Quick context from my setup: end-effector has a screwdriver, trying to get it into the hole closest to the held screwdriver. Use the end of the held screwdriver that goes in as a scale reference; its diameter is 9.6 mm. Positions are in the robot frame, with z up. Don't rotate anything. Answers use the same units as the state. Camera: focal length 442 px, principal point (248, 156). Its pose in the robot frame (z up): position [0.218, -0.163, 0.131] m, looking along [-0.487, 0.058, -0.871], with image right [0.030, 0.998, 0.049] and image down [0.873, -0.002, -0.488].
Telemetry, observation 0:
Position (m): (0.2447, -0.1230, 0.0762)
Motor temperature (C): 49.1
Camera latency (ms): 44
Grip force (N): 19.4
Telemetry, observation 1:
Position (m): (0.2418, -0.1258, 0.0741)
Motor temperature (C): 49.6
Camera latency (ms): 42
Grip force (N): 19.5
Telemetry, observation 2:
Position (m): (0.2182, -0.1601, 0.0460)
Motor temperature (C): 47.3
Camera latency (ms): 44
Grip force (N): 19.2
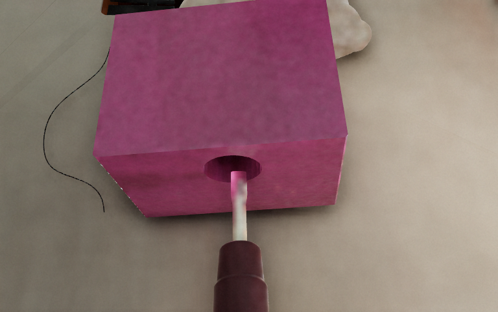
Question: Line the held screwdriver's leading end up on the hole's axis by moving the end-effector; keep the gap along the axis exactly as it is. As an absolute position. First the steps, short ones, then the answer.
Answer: Now at (0.2182, -0.1601, 0.0460)
Move by (0.0000, -0.0015, 0.0002)
x: 0.2182 + 0.0000 = 0.2182
y: -0.1601 - 0.0015 = -0.1616
z: 0.0460 + 0.0002 = 0.0462
Answer: (0.2182, -0.1616, 0.0462)

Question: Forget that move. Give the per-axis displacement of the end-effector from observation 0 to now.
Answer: (-0.0265, -0.0371, -0.0302)
